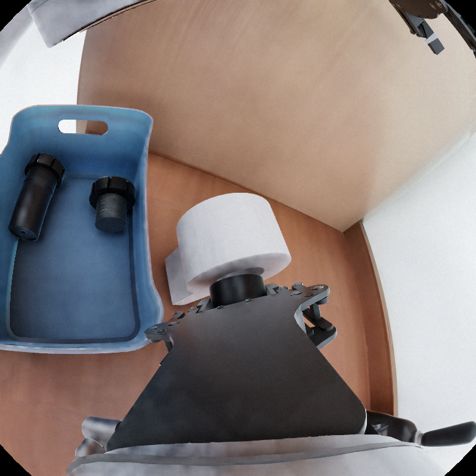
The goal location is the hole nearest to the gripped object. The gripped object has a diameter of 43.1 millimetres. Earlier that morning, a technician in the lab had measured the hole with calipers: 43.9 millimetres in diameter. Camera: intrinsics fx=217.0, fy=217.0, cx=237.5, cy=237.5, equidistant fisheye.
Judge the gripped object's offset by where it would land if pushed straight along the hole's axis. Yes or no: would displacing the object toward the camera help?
No
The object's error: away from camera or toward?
Toward the camera.
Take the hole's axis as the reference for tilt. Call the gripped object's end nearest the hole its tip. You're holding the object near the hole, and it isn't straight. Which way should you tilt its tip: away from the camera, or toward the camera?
toward
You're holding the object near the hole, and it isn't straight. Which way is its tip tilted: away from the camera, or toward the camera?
away
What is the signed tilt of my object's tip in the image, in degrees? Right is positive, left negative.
3.6°
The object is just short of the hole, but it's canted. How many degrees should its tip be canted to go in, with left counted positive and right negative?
+3.6°
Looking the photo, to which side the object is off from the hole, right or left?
Left
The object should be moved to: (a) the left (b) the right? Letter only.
b
